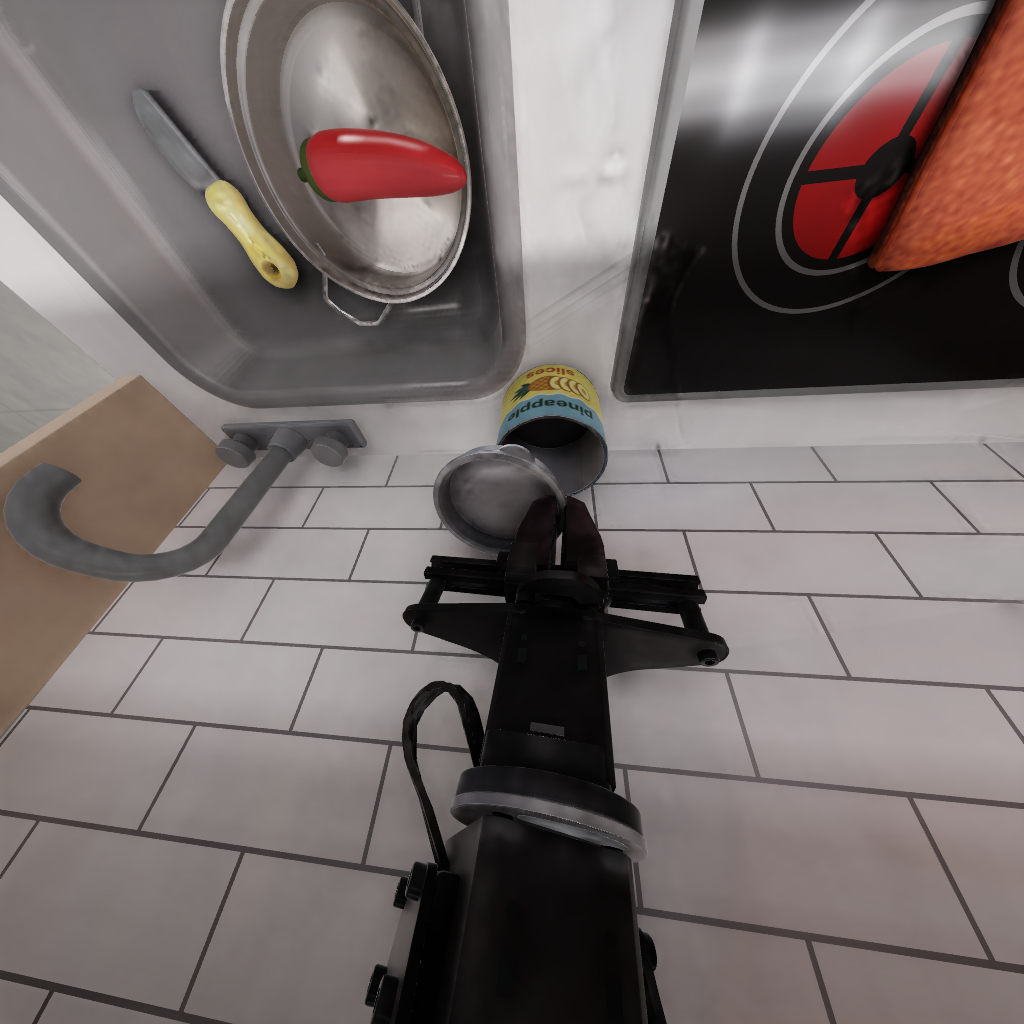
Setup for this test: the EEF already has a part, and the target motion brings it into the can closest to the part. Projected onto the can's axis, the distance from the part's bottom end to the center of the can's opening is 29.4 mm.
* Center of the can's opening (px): (549, 463)
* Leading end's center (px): (502, 496)
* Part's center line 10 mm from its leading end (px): (498, 509)
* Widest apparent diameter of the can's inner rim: 107 px
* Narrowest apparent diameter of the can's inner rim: 78 px
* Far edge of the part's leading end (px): (501, 536)
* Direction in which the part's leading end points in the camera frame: [0.17, -0.66, 0.73]
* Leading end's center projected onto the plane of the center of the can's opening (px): (507, 456)

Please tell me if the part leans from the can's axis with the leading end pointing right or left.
Right

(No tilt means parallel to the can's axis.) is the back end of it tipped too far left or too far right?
left

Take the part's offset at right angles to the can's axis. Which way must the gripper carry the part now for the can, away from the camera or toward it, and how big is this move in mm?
Away from the camera, 3 mm.

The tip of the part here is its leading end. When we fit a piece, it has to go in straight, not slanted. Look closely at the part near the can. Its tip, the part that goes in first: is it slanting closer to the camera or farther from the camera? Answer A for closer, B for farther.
B
